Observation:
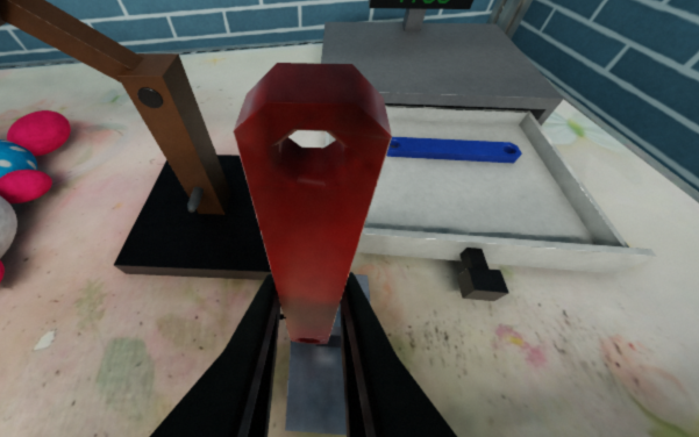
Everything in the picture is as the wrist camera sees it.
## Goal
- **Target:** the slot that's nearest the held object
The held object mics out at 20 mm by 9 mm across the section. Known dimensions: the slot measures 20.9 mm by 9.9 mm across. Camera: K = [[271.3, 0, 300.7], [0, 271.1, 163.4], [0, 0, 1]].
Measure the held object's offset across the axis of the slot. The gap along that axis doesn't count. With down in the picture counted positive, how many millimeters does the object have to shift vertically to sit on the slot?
1.0 mm
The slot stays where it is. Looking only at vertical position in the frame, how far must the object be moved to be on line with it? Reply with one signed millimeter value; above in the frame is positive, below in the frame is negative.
-1.0 mm
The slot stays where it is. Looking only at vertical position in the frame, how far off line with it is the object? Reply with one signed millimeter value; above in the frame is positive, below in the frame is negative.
+1.0 mm
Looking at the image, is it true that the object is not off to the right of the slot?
Yes
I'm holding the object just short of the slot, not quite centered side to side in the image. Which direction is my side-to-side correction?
Rightward.
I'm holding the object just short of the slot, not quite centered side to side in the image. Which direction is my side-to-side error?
Leftward.
